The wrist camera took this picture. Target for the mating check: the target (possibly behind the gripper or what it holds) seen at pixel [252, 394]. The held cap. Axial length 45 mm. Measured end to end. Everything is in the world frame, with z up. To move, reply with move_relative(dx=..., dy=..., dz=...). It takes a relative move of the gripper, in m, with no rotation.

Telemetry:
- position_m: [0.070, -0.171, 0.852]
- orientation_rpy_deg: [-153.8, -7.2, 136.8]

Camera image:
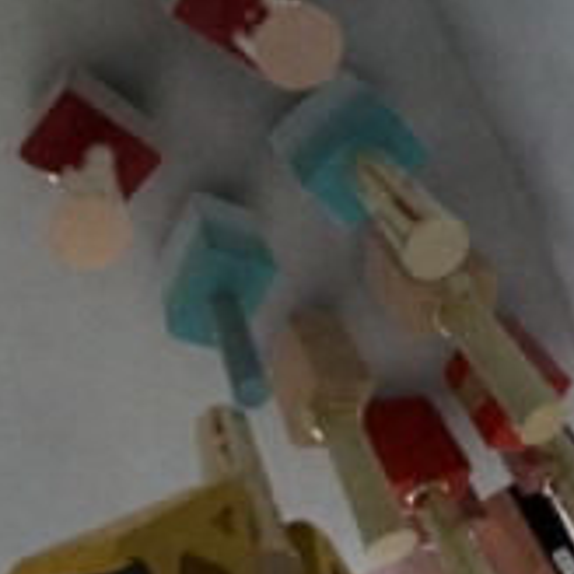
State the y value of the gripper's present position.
-0.171

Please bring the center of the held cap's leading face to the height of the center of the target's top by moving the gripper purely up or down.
move_relative(dx=0.000, dy=0.000, dz=-0.006)
